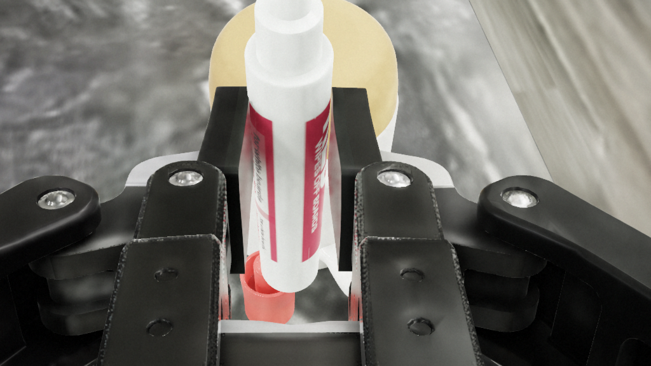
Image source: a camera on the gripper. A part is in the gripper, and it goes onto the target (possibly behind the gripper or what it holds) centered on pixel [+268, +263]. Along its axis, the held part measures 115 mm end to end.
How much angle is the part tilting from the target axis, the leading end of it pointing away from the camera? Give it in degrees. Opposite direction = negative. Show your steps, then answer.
If it were straight, the part would be seen about 33° from end-on
It's seen about 26° from end-on
Its top leans 33 - 26 = 7° toward the camera, so its leading end points away from the camera
So: 7
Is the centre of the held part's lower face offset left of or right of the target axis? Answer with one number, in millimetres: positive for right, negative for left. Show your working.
Leading end at [289, 267], target at [268, 263]
Gap along the axis ≈ 12.1 mm
Pushed straight on, it lands at [289, 288]
Its miss has a component of 20.7 px right
Scale that way ≈ 3.2 px/mm
Offset = 20.7 / 3.2 = 6.5 mm
So: 6.5
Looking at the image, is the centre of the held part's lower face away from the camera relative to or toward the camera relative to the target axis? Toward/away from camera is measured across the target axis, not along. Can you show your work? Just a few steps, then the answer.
Leading end at [289, 267], target at [268, 263]
Gap along the axis ≈ 12.1 mm
Pushed straight on, it lands at [289, 288]
Its miss has a component of 25.4 px toward the camera
Scale that way ≈ 2.71 px/mm
Offset = 25.4 / 2.71 = 9.4 mm
So: toward
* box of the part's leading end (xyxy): [261, 242, 318, 293]
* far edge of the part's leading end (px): [289, 242]
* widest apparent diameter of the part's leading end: 57 px
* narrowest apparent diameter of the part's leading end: 51 px
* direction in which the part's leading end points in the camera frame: [-0.04, 0.54, 0.84]
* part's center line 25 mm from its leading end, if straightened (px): [290, 216]
